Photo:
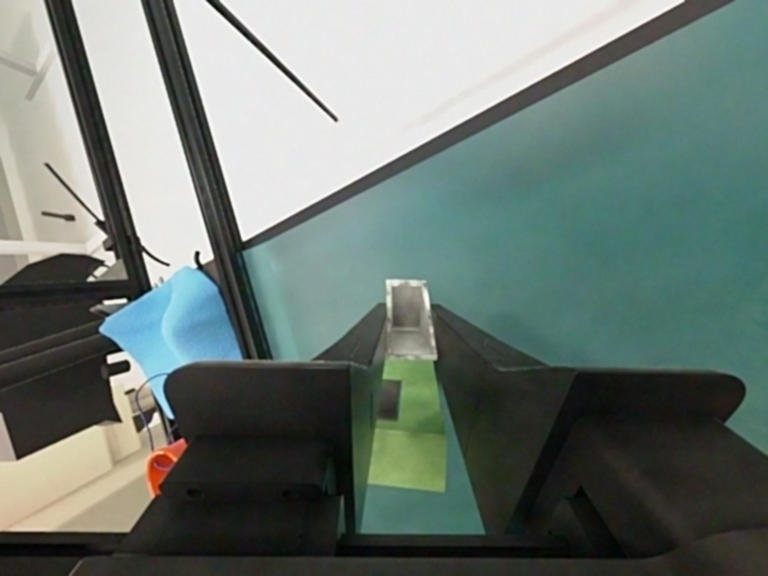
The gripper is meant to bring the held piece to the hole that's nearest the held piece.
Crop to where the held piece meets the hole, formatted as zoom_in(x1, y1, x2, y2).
zoom_in(310, 270, 540, 500)
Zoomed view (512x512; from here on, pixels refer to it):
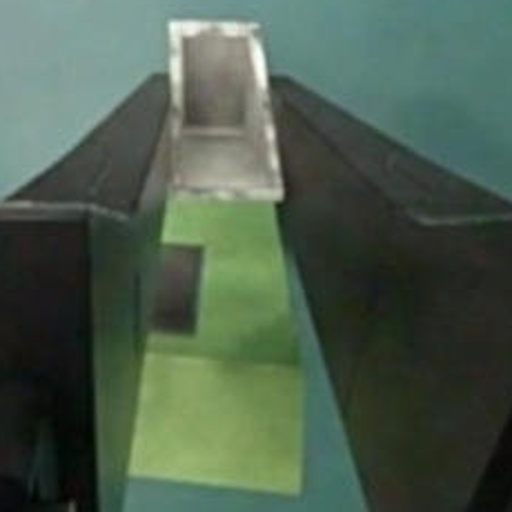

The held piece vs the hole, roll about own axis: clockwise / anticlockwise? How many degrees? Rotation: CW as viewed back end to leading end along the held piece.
8.0° anticlockwise

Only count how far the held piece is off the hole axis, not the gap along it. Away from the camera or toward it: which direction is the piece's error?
Toward the camera.

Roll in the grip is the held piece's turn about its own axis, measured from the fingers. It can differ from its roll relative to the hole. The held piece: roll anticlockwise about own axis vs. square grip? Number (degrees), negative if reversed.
0.3

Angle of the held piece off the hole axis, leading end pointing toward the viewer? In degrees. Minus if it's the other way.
-1.4

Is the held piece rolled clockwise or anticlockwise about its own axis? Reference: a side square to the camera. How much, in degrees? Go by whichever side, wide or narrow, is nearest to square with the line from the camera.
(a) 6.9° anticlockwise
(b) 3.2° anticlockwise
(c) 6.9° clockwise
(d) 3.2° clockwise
a

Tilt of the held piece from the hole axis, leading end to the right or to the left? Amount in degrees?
0.4° left
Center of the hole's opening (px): (151, 280)
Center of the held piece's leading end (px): (217, 169)
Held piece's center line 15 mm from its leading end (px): (219, 94)
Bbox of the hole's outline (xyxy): [88, 243, 201, 331]
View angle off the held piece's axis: 69.6°

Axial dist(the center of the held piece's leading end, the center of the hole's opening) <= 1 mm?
No
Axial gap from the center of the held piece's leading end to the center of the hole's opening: 27.3 mm
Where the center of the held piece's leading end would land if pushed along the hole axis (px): (215, 301)
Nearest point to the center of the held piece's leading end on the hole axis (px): (152, 157)
